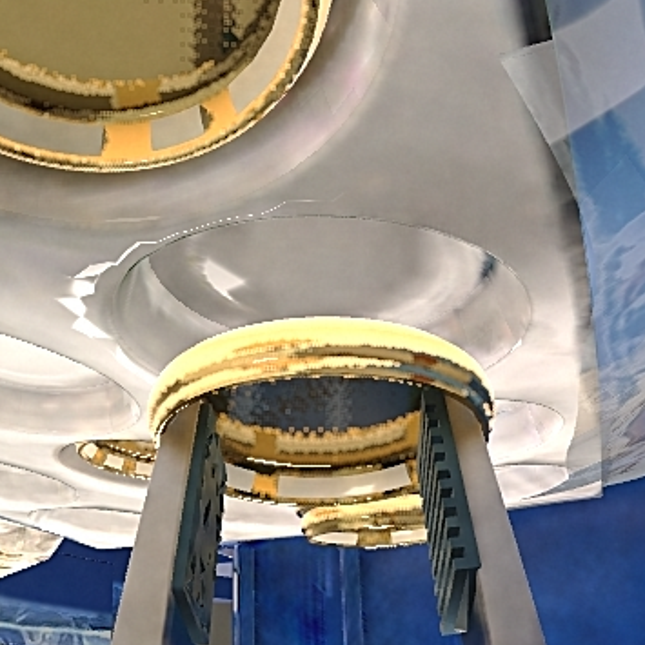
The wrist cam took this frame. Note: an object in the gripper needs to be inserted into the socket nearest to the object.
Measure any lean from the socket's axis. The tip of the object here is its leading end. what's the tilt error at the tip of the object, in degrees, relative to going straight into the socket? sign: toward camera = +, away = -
-8°

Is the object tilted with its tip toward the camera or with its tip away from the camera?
It's tilted 8° with its tip away from the camera.

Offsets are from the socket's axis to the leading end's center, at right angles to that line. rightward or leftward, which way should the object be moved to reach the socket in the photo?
rightward

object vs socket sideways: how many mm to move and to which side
0.6 mm, right

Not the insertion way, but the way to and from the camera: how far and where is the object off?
4.0 mm too far from the camera

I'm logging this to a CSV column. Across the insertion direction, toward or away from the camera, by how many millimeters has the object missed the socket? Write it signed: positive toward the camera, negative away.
-4.0

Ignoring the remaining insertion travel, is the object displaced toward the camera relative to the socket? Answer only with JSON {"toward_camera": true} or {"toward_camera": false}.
{"toward_camera": false}
